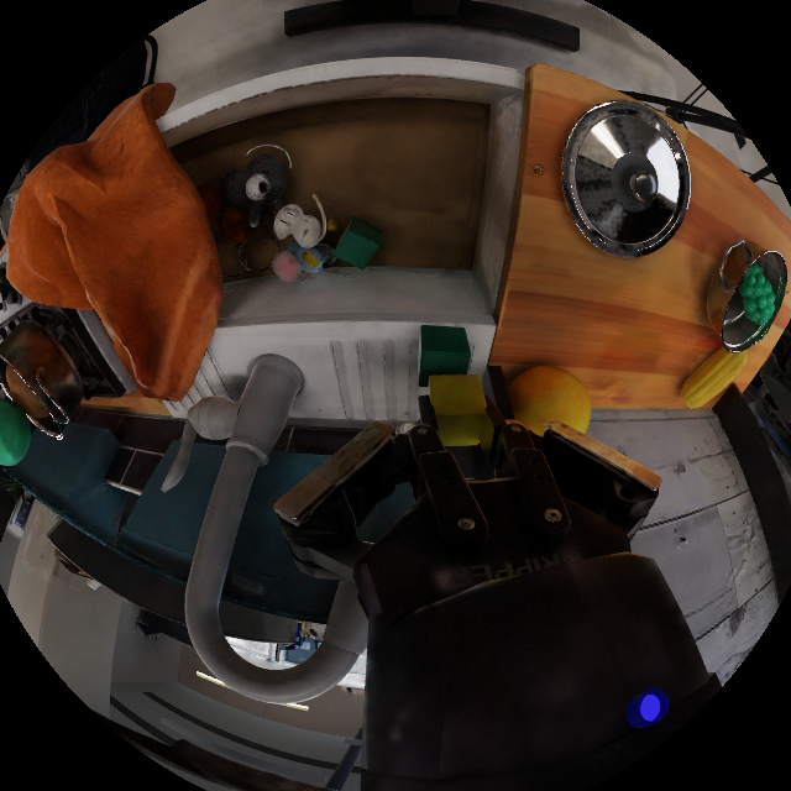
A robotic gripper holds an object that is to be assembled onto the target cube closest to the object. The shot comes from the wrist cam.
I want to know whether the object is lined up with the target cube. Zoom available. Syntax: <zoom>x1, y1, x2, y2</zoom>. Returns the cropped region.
<zoom>380, 340, 520, 480</zoom>
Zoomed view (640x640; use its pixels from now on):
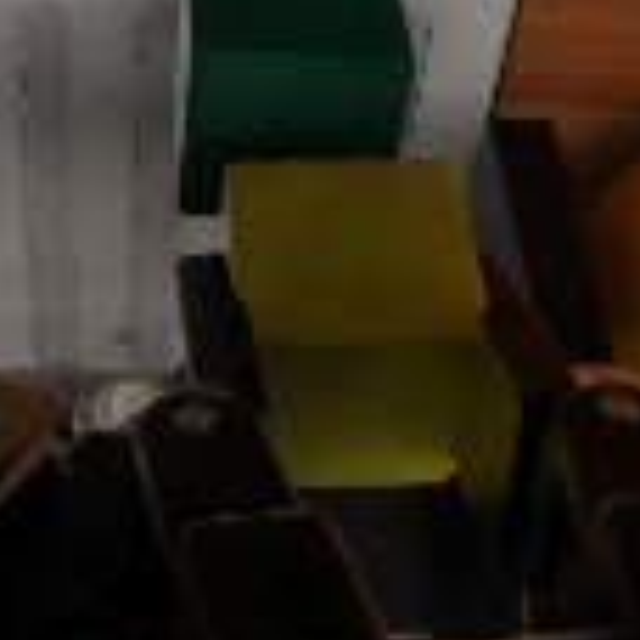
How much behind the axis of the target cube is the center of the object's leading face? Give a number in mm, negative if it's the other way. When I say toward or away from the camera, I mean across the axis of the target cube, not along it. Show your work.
Leading end at (329, 237), target cube at (294, 148)
Gap along the axis ≈ 10.8 mm
Pushed straight on, it lands at (322, 179)
Its miss has a component of 33.9 px away from the viewer
Scale that way ≈ 5.37 px/mm
Offset = 33.9 / 5.37 = 6.3 mm
=> +6.3
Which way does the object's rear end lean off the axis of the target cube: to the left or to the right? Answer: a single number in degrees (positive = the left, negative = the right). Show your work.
Leading end at (329, 237)
20 mm back along its center line: (347, 359)
If it were straight, that would be at (342, 359)
The difference has a component of 4.6 px to the right
At about 8.19 px/mm, that's 4.6 / 8.19 = 0.6 mm
Its rear end leans asin(0.6 / 20) = 2° that way, so its leading end points to the left
=> -2
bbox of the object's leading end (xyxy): [213, 154, 455, 313]
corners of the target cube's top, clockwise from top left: (193, 57), (422, 70), (382, 229), (176, 220)
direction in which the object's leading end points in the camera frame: [0.01, -0.74, 0.67]
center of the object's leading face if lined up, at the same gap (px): (300, 207)
